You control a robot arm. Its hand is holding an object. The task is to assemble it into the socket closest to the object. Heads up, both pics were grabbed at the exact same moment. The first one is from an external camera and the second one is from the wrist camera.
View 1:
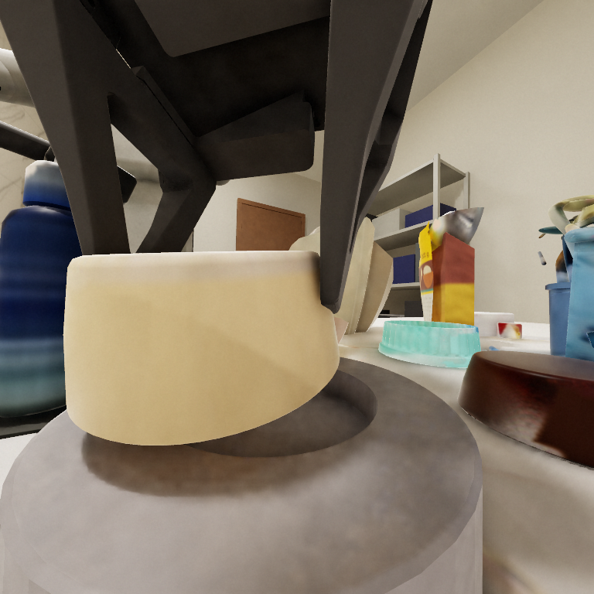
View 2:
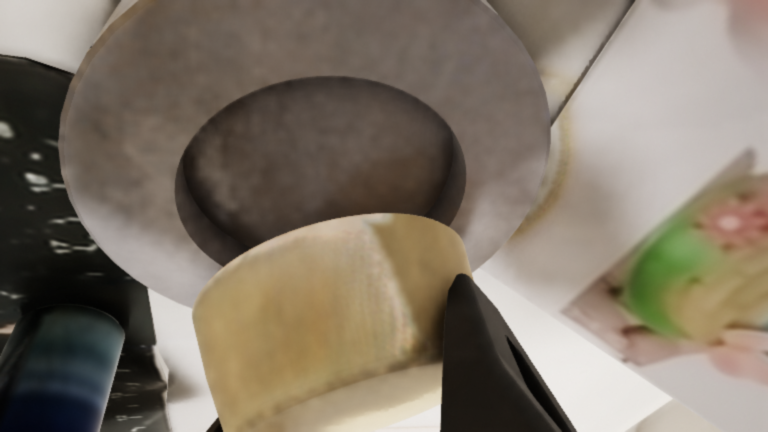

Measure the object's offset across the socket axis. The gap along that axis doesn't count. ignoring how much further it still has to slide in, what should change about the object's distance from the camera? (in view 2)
make it closer

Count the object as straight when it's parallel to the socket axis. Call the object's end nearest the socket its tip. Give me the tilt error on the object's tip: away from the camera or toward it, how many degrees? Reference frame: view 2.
Toward the camera, 10°

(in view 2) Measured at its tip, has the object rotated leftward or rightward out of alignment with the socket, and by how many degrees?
Leftward, 7°

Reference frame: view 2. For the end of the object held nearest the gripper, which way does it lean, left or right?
right

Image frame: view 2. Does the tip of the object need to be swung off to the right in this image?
Yes.
